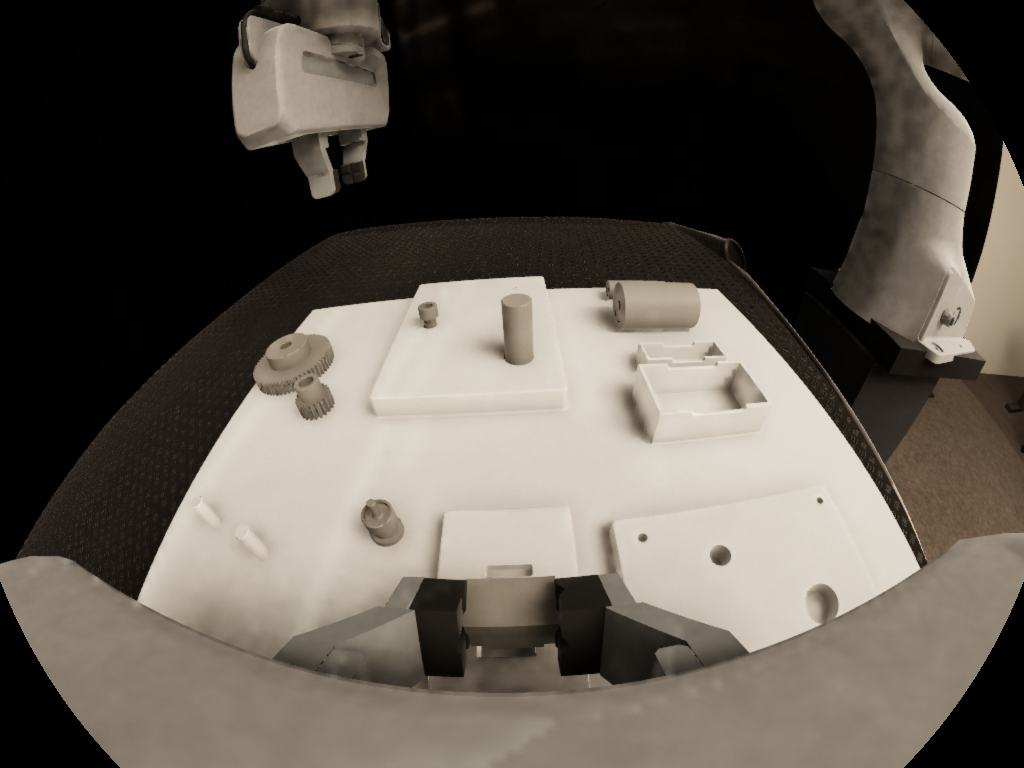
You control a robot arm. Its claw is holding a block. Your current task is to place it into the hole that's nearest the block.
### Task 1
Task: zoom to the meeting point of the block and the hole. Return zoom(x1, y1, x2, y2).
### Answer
zoom(440, 570, 580, 710)
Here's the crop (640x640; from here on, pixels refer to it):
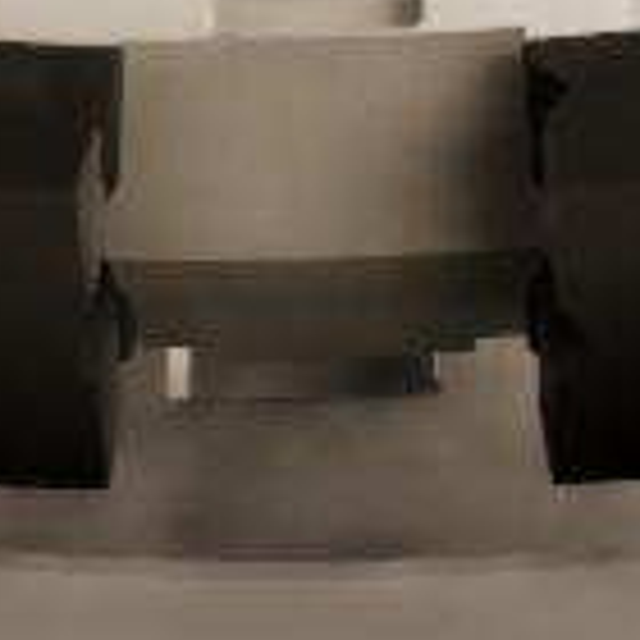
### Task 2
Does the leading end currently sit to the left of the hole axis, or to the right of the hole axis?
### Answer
right
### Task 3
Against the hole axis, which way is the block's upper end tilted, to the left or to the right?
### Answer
right
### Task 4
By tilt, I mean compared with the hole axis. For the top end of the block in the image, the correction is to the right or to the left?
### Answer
left
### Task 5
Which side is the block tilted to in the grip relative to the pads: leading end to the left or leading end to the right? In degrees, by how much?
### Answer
0 deg
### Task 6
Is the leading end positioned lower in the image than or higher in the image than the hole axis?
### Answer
lower
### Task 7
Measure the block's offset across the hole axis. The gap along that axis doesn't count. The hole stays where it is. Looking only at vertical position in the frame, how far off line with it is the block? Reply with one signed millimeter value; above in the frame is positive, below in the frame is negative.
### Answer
-1.4 mm
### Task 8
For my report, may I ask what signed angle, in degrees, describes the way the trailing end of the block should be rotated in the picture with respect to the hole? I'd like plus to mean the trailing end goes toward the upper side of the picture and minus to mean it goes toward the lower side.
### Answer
-4°
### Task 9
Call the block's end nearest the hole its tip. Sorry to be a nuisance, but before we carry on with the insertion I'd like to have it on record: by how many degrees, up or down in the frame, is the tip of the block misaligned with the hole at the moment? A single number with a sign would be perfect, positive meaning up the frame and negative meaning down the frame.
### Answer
-4°
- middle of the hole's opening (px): x=302, y=333
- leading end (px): x=334, y=298
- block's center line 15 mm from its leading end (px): x=328, y=218
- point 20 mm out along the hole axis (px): x=280, y=266
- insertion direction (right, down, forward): [0.05, 0.78, 0.62]
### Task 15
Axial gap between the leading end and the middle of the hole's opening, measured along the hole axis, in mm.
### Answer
Can't tell exactly when looking along the axis: probably 14 to 28 mm. A side view would help.
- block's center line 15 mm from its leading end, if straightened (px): x=320, y=236
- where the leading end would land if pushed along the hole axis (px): x=346, y=350
